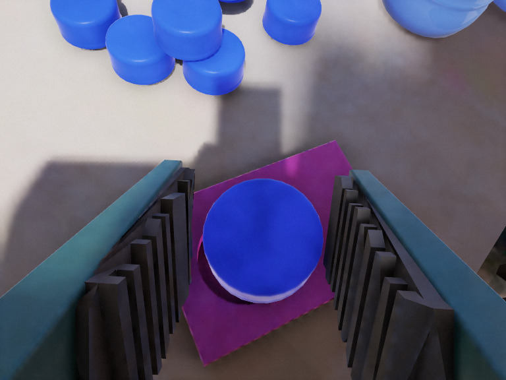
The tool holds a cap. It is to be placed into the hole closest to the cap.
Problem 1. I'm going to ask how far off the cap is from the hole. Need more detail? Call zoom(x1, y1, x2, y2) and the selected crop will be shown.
zoom(120, 140, 360, 380)
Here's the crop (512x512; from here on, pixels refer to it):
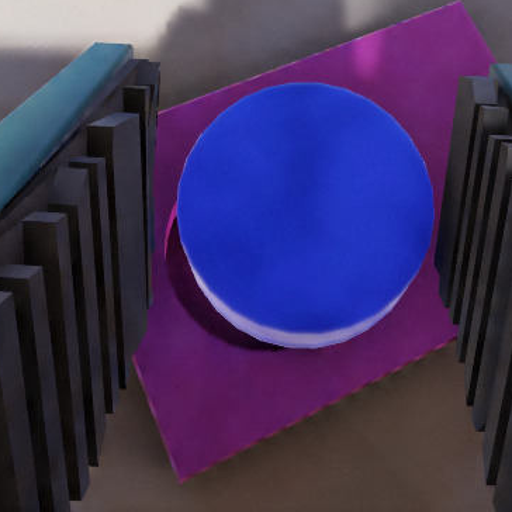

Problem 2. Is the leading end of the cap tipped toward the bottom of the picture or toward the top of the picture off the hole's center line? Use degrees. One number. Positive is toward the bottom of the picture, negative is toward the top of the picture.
1.1

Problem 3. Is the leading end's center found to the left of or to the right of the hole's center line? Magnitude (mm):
1.6 mm right

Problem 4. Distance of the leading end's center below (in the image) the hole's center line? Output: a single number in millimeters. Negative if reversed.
2.7

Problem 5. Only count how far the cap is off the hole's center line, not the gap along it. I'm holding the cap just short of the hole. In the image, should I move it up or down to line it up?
up
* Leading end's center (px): (302, 225)
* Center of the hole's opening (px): (266, 244)
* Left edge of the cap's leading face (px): (185, 225)
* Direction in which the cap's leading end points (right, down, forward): [0.00, 0.39, 0.92]

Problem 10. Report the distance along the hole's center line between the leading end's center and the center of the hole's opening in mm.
Hard to tell when looking along the axis: about 19 to 31 mm. A look from the side would settle it.
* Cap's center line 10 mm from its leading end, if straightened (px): (316, 206)
